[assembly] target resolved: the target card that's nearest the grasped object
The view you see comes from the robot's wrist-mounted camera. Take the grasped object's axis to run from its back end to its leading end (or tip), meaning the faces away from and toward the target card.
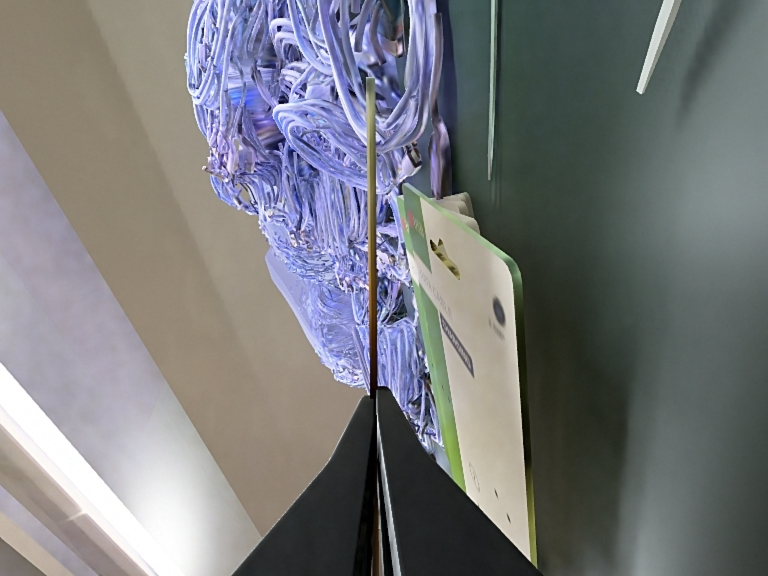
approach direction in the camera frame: [0.96, -0.25, 0.09]
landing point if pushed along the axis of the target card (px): (449, 342)
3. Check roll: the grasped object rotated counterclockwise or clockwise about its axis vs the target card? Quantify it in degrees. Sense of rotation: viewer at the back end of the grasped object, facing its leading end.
counterclockwise, 10°
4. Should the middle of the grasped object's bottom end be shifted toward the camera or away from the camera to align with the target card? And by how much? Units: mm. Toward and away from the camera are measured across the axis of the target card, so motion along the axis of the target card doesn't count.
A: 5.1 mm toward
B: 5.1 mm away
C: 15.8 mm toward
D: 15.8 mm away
D
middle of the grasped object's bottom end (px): (375, 362)
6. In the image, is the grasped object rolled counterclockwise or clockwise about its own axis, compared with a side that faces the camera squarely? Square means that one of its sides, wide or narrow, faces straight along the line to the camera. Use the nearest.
clockwise
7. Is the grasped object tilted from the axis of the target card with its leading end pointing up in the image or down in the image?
down
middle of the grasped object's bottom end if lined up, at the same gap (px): (396, 444)
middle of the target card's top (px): (466, 423)
